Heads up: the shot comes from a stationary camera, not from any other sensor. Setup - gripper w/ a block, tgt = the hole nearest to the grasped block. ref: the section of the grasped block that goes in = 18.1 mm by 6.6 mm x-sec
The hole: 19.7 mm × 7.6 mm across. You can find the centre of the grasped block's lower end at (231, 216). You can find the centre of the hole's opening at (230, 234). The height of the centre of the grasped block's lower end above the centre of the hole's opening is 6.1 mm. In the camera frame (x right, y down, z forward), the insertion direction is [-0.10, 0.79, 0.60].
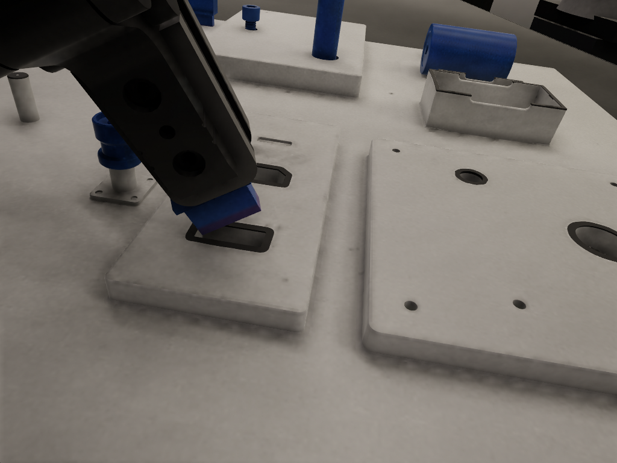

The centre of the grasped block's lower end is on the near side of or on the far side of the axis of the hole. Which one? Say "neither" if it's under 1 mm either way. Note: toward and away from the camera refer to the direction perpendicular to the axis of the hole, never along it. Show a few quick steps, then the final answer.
Leading end at (231, 216), hole at (230, 234)
Gap along the axis ≈ 6.1 mm
Pushed straight in, it lands at (231, 233)
Its miss has a component of 0.7 px to the far side
Scale that way ≈ 2.11 px/mm
Offset = 0.7 / 2.11 = 0.3 mm
Answer: neither
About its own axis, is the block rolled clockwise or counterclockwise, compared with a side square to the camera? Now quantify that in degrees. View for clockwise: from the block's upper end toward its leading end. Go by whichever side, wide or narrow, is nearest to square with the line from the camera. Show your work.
Across its leading end, its midline runs from (202, 228) to (260, 204)
Square to the camera, that would run from (203, 233) to (258, 199)
So it's rolled about 17° clockwise
Answer: Clockwise, 17°
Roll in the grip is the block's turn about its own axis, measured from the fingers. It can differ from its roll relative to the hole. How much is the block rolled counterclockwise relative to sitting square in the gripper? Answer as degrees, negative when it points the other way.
1
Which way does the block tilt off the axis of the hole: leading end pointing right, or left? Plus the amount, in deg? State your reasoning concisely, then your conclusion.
Leading end at (231, 216)
10 mm back along its center line: (213, 190)
If it were straight, that would be at (230, 185)
The difference has a component of 17.0 px left
At about 3.83 px/mm, that's 17.0 / 3.83 = 4.4 mm
Its upper end leans asin(4.4 / 10) = 26° that way, so its leading end points right
Answer: Right, 26°
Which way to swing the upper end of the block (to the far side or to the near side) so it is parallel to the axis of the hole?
Far side
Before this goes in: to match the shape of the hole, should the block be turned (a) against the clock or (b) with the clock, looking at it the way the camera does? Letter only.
b
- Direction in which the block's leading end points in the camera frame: [0.34, 0.67, 0.66]
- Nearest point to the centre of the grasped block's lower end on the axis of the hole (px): (230, 216)
